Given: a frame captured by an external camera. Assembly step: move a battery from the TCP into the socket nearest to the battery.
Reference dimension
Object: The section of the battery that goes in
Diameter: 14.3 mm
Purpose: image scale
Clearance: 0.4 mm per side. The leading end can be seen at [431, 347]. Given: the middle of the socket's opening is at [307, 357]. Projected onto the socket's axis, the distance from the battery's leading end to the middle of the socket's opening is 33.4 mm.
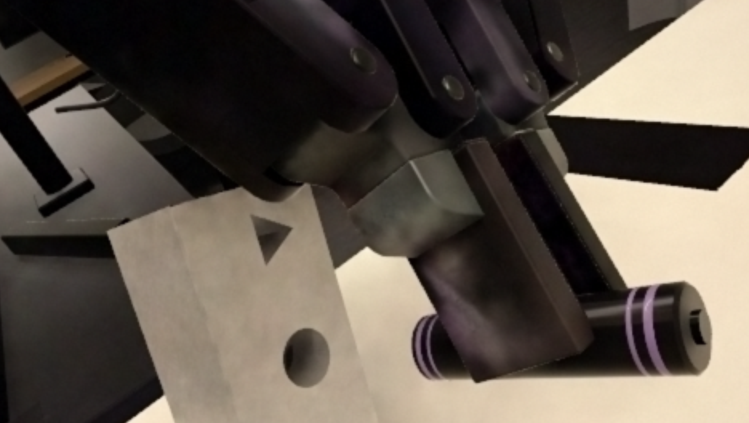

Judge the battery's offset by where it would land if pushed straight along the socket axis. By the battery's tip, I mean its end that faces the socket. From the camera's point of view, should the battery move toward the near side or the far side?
Toward the near side.

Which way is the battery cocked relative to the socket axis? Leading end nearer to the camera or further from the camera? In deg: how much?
Nearer, 1 deg
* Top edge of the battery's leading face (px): [429, 315]
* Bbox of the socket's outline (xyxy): [283, 327, 330, 387]
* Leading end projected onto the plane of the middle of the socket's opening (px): [330, 343]

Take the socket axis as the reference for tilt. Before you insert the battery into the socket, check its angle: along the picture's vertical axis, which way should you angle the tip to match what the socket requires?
Up

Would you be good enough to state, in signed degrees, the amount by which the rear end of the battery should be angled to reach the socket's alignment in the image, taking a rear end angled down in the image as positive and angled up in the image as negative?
+5°
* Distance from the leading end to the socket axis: 8 mm
